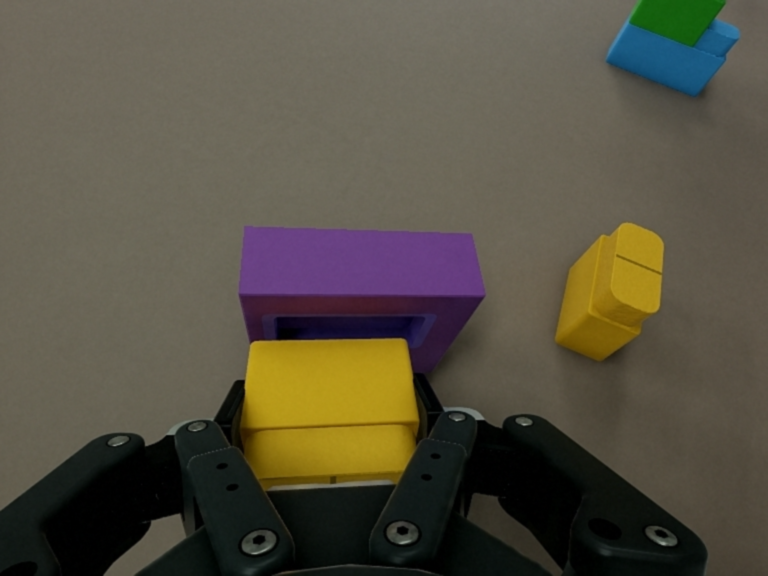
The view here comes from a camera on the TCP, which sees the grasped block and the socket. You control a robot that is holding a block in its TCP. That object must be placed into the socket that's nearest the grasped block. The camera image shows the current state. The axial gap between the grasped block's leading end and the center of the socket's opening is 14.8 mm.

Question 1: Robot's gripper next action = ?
Swing the block's tail end 19 degrees away from the camera, pivoting on its leading end. Roll it 2 degrees clockwise, as seen from its tail end. Shift the block 8.4 mm right and 1.9 mm away from the camera. Then push it straight in.
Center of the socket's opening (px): (348, 332)
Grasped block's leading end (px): (330, 364)
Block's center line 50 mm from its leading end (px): (332, 479)
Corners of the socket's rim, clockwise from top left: (273, 316), (426, 316), (411, 346), (276, 348)
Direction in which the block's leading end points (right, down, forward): [-0.10, -0.65, 0.76]
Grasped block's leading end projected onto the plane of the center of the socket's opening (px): (329, 332)
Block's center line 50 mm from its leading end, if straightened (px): (333, 494)
